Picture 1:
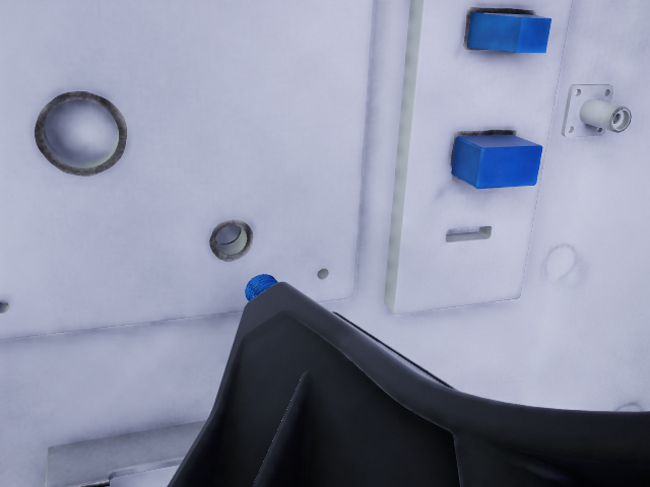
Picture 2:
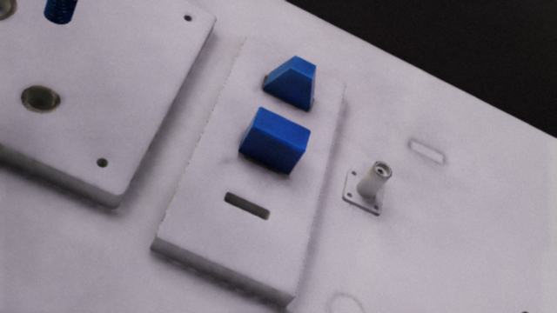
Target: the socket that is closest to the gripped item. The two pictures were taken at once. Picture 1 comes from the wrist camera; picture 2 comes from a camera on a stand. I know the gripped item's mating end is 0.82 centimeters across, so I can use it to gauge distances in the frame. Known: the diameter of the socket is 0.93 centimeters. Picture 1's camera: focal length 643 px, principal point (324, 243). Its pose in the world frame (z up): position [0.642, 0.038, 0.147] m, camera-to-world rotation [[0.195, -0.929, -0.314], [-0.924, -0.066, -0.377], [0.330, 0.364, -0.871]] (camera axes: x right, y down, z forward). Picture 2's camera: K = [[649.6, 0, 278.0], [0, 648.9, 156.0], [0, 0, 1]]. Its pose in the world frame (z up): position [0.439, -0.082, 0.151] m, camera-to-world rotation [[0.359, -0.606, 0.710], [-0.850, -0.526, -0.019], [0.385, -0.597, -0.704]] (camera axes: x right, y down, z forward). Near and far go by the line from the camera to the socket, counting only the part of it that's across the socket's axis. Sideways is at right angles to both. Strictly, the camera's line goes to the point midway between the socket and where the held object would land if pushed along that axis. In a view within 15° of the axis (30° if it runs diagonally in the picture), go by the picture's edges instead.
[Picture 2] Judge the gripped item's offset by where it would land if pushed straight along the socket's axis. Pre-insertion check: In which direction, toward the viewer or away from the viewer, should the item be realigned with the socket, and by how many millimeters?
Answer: Toward the viewer, 2 mm
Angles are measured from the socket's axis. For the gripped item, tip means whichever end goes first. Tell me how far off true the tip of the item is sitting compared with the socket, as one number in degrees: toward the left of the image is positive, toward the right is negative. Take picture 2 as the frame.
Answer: 5°
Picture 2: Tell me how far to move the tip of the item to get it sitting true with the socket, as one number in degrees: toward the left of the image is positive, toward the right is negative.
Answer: -5°
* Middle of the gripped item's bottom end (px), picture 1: (261, 289)
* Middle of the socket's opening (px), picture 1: (231, 240)
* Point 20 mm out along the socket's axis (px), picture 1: (247, 268)
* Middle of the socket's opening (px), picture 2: (40, 99)
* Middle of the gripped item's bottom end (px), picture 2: (57, 15)
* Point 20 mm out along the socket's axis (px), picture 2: (48, 57)
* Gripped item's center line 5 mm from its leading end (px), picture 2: (61, 3)
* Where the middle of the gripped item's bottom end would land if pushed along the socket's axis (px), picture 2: (42, 95)
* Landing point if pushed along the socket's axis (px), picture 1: (230, 234)
